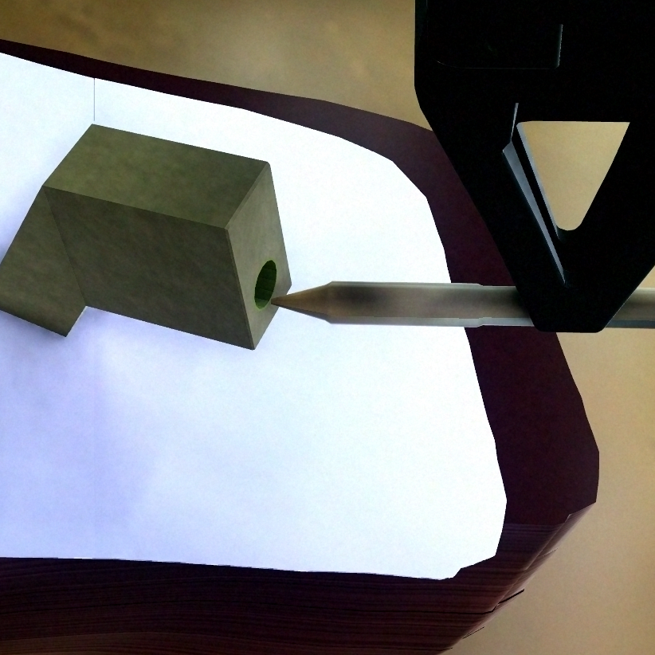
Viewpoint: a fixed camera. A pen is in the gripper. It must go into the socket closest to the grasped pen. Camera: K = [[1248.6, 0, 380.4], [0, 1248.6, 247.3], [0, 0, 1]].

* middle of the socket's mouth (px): (265, 284)
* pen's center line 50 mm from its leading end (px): (499, 305)
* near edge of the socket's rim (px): (256, 282)
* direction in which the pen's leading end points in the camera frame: [-1.00, -0.02, 0.01]
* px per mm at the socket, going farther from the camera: 1.7
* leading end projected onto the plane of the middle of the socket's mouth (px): (266, 300)
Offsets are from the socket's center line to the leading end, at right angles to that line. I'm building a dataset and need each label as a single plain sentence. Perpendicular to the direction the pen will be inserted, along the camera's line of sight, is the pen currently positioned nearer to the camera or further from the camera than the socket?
It is positioned further from the camera.
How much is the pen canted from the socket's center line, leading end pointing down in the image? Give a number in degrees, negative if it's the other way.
13
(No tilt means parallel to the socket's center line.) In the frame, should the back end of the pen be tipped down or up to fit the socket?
down
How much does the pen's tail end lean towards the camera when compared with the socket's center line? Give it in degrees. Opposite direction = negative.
-16
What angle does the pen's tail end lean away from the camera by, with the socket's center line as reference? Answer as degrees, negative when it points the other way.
16
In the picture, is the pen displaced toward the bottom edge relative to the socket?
Yes
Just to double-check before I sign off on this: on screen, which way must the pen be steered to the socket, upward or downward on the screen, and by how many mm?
Upward, 3.3 mm
